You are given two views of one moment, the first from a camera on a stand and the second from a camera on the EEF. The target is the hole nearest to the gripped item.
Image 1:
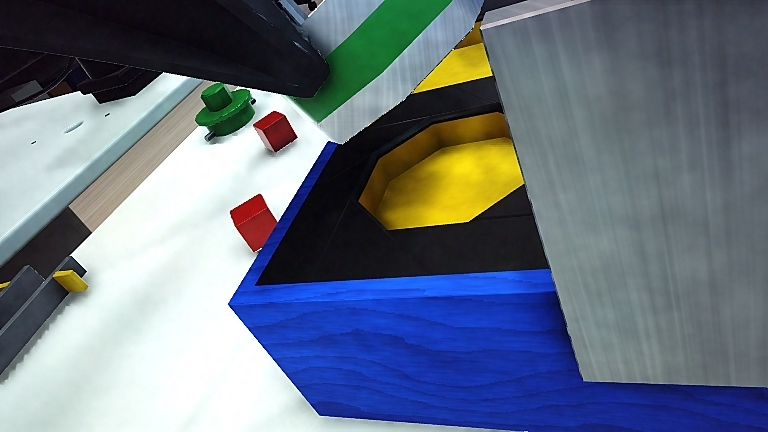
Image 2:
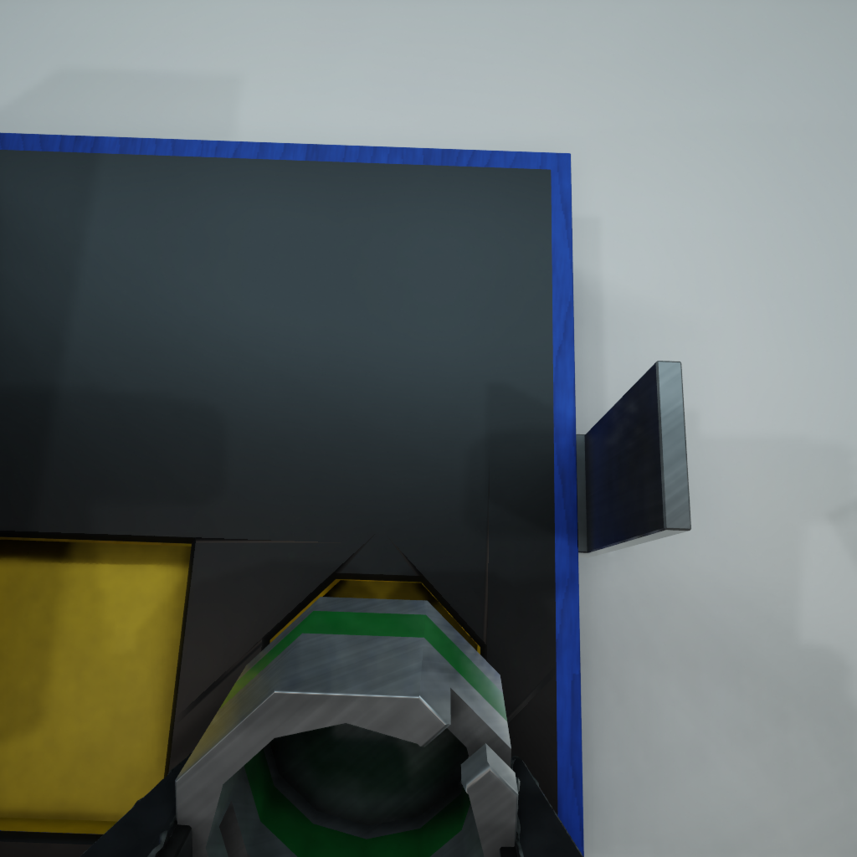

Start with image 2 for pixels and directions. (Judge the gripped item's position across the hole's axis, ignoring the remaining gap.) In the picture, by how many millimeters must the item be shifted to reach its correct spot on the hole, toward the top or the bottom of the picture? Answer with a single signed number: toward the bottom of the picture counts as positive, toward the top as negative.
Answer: -1.3 mm
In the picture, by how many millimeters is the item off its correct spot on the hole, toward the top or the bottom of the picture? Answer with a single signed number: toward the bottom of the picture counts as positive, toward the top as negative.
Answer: +1.3 mm
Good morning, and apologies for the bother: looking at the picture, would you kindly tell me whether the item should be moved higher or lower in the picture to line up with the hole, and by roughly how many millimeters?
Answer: Higher, by 1.3 mm
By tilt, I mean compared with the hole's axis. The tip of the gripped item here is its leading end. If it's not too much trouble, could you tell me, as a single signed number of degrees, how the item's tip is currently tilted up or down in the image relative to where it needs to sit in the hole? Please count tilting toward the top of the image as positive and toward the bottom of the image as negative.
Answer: +22°
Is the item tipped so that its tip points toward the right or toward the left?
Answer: Its tip points toward the right.
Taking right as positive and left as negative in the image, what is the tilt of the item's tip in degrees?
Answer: 2°
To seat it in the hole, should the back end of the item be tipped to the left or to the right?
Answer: right
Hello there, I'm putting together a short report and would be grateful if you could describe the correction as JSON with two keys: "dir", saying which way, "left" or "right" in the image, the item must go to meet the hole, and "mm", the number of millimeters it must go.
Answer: {"dir": "left", "mm": 2.0}
